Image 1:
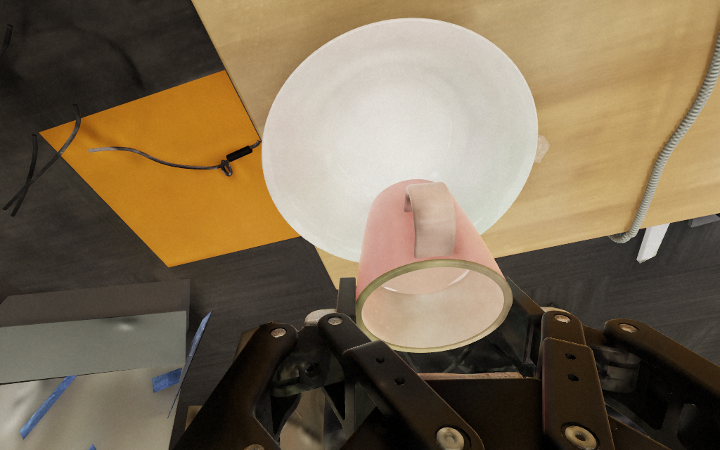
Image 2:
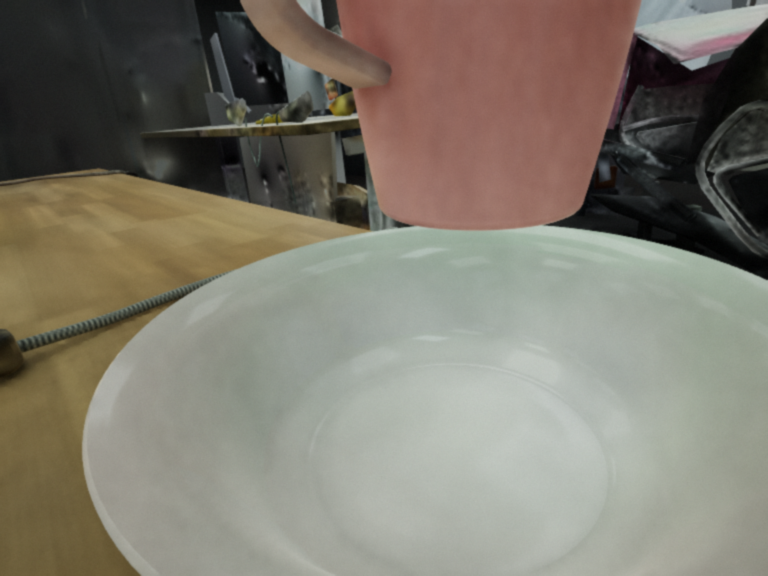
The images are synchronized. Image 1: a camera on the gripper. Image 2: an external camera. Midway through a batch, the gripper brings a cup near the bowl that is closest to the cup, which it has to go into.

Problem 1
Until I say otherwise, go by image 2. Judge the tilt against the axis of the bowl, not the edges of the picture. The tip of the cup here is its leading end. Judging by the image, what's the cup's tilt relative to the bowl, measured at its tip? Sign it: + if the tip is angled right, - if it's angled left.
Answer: -2°
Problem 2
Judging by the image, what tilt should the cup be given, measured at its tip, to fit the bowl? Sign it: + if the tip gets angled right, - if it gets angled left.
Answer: 2°
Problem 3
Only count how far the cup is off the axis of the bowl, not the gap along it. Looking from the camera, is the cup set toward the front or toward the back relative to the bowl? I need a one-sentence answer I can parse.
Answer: It is set toward the back.
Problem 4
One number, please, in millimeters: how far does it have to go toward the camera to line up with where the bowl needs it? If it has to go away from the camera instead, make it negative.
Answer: +12.4 mm
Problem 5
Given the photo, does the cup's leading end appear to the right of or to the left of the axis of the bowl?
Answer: right
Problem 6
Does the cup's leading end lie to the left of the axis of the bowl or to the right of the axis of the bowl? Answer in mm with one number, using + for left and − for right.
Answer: -7.5
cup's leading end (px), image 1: (411, 214)
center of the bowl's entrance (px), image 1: (398, 173)
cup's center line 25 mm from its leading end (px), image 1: (418, 245)
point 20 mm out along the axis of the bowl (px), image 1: (402, 193)
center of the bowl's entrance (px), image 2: (447, 305)
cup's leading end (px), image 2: (476, 206)
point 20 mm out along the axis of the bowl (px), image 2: (445, 228)
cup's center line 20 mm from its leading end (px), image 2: (478, 123)
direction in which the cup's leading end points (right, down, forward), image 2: [0.05, 0.92, 0.39]
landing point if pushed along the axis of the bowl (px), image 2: (476, 286)
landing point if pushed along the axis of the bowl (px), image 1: (406, 191)
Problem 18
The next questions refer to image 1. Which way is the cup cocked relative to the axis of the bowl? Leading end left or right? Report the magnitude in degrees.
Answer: right, 1°
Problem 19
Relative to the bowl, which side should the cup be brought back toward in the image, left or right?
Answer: Left
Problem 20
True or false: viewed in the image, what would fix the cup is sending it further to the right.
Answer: False
